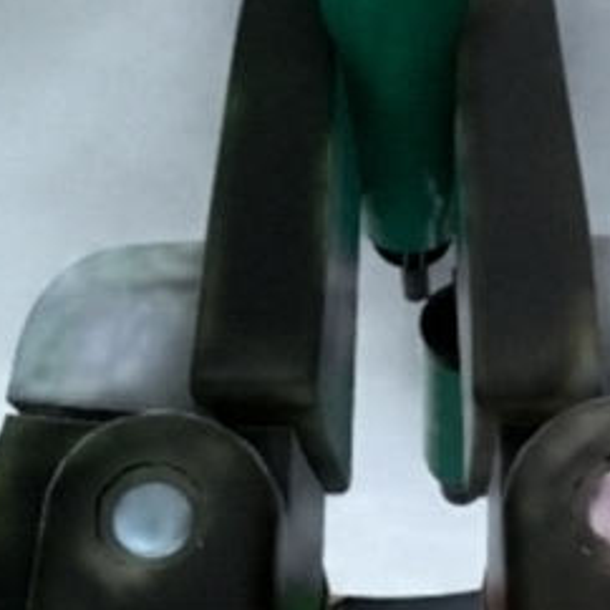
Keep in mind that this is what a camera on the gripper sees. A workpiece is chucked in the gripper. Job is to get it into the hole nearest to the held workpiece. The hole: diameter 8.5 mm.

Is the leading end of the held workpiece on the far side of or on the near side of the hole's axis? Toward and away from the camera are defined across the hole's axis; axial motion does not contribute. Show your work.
Leading end at (416, 290), hole at (468, 321)
Gap along the axis ≈ 2.6 mm
Pushed straight in, it lands at (416, 301)
Its miss has a component of 20.6 px to the far side
Scale that way ≈ 7.46 px/mm
Offset = 20.6 / 7.46 = 2.8 mm
Answer: far side
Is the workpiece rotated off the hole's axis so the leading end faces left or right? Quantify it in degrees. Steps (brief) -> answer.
Leading end at (416, 290)
30 mm back along its center line: (407, 162)
If it were straight, that would be at (407, 115)
The difference has a component of 0.5 px right
At about 11.31 px/mm, that's 0.5 / 11.31 = 0.0 mm
Its tail end leans asin(0.0 / 30) = 0° that way
Answer: 0°
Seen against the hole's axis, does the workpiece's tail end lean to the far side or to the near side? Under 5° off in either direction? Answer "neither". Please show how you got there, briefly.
Leading end at (416, 290)
30 mm back along its center line: (407, 162)
If it were straight, that would be at (407, 115)
The difference has a component of 43.6 px to the near side
At about 8.59 px/mm, that's 43.6 / 8.59 = 5.1 mm
Its tail end leans asin(5.1 / 30) = 10° that way, so its leading end points to the far side
Answer: near side
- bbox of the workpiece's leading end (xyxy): [401, 277, 430, 303]
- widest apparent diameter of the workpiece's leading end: 29 px
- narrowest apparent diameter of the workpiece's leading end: 26 px
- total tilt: 10°
